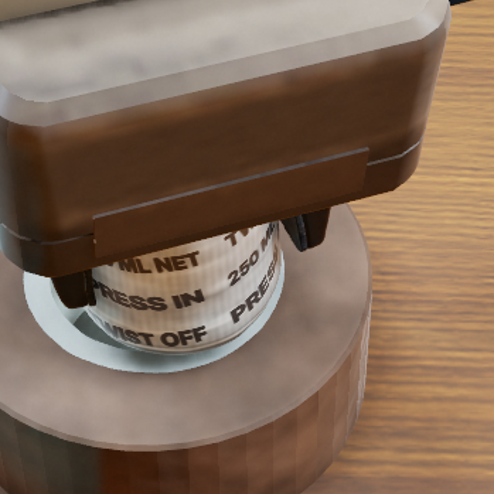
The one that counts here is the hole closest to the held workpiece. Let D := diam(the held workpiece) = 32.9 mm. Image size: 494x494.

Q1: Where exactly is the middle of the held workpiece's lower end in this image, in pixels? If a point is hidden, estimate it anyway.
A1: (178, 276)
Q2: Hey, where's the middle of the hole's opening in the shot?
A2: (154, 270)
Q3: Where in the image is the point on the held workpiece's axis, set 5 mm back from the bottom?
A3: (176, 259)
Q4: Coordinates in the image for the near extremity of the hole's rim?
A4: (159, 352)
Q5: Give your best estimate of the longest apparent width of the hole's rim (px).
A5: 210 px
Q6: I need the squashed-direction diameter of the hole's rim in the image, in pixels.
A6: 157 px
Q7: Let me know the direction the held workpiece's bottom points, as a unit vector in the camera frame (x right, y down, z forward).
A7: [-0.04, 0.53, 0.84]
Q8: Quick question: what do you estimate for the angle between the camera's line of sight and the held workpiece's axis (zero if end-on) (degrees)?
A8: 34°
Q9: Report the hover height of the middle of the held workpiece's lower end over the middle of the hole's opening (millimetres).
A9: 3.1 mm
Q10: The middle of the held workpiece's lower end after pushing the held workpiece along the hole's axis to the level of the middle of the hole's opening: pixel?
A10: (179, 289)
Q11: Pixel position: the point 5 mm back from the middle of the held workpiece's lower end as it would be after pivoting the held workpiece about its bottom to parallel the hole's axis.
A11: (177, 256)
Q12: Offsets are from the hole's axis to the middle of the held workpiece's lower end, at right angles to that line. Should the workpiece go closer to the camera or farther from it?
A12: Farther
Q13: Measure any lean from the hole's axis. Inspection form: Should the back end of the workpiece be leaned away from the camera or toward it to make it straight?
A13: The back end should be leaned 6° away from the camera.
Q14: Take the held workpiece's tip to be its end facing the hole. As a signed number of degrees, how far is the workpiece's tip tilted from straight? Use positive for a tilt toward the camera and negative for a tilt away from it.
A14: -6°
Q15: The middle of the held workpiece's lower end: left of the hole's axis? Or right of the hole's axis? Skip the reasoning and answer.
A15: right
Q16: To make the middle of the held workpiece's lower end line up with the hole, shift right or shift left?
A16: left
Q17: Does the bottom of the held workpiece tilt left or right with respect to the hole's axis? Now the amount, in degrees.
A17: right, 1°
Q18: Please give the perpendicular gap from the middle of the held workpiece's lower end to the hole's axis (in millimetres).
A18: 5.7 mm
